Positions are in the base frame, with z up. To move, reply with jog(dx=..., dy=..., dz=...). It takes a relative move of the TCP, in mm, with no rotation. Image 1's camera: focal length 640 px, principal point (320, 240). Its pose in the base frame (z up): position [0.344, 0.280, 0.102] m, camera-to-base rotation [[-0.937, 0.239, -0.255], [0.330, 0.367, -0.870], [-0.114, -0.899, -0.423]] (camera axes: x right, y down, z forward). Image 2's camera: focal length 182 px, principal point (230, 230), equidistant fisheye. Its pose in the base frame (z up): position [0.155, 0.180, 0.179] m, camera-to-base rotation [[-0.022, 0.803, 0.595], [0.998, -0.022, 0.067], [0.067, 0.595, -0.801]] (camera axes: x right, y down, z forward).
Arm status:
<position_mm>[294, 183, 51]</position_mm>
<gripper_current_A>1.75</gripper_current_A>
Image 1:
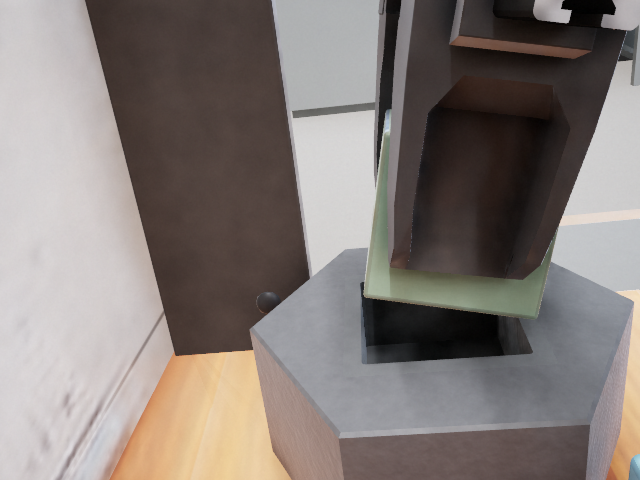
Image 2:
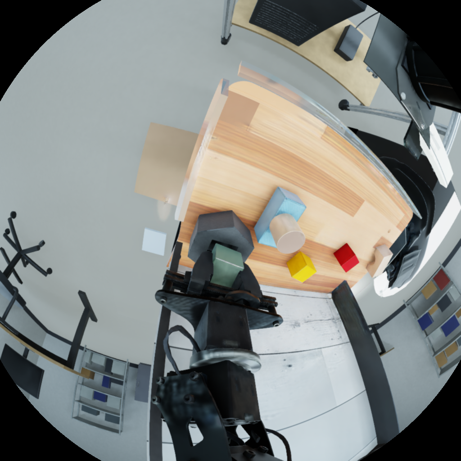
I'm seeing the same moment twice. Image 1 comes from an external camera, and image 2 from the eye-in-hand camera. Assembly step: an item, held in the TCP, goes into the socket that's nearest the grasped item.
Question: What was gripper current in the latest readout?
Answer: 1.75 A

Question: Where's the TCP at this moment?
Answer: [294, 183, 51]

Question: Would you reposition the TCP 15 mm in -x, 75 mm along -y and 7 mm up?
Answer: jog(dx=-15, dy=-75, dz=7)
